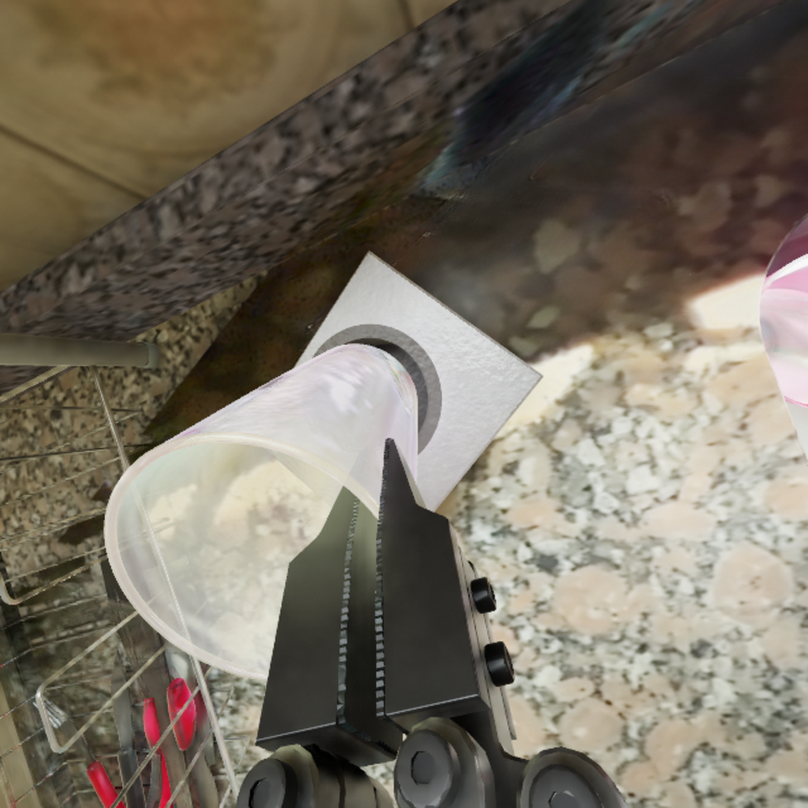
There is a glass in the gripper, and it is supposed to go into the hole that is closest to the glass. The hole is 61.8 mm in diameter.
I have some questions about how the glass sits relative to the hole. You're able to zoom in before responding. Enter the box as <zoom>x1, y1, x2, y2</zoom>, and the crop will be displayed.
<zoom>30, 210, 500, 680</zoom>
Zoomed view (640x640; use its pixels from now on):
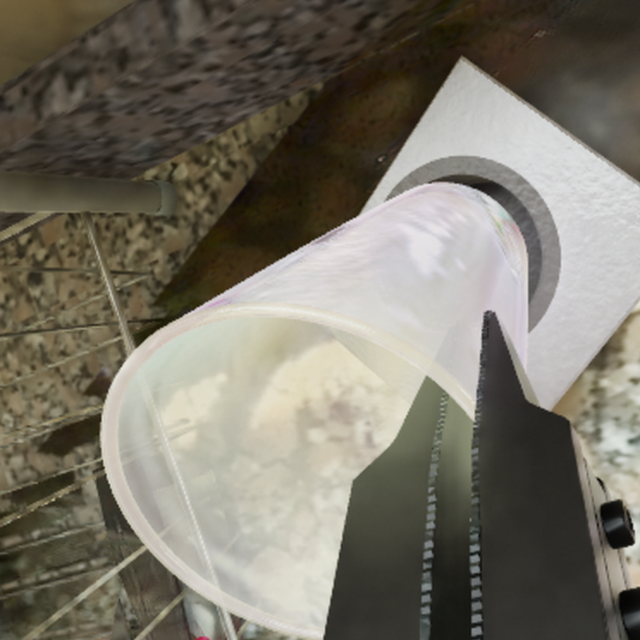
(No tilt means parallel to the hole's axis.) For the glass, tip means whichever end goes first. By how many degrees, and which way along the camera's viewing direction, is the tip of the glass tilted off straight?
6° away from the camera
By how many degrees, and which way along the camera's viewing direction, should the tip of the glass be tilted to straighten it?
6° toward the camera
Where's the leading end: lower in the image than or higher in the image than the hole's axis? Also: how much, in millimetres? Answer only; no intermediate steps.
0 mm
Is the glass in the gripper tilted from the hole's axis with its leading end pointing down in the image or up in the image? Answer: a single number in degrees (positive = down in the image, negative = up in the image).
-18
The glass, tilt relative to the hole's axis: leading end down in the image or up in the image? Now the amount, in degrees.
up, 18°
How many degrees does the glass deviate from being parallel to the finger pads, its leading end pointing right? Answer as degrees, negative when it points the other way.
3
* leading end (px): (449, 258)
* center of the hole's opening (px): (460, 257)
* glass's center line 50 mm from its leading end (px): (410, 324)
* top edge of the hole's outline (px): (448, 175)
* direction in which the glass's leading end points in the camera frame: [0.11, -0.36, 0.93]
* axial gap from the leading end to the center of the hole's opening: 12 mm
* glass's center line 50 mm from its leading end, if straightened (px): (379, 268)
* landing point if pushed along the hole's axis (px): (461, 256)
